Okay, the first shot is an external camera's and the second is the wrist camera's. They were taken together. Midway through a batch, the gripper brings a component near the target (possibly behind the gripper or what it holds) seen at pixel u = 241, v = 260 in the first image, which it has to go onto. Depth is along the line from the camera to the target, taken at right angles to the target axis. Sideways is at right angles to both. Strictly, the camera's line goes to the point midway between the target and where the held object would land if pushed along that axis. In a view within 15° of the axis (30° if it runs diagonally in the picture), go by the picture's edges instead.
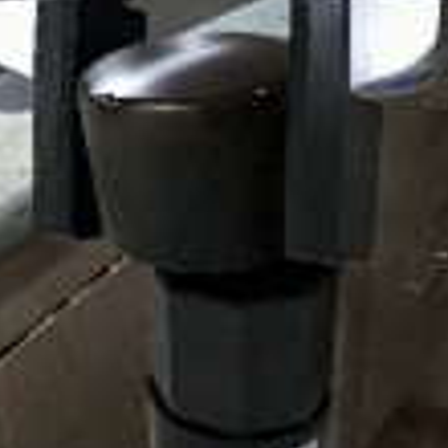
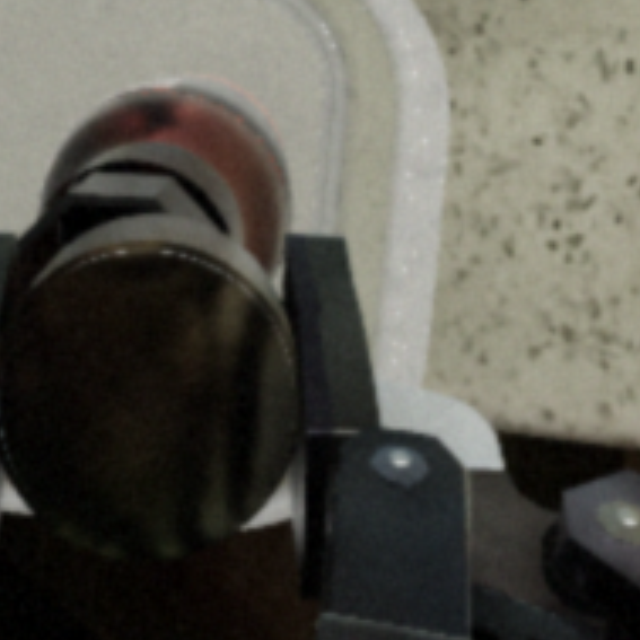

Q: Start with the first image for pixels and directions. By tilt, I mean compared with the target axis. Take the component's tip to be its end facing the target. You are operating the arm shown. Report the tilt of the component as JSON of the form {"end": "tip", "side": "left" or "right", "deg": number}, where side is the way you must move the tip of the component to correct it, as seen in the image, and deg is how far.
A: {"end": "tip", "side": "left", "deg": 5}
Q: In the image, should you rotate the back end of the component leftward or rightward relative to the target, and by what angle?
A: Rightward, 5°
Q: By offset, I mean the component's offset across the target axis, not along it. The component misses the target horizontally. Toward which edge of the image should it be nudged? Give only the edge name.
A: right
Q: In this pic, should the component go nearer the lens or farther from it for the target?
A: Nearer
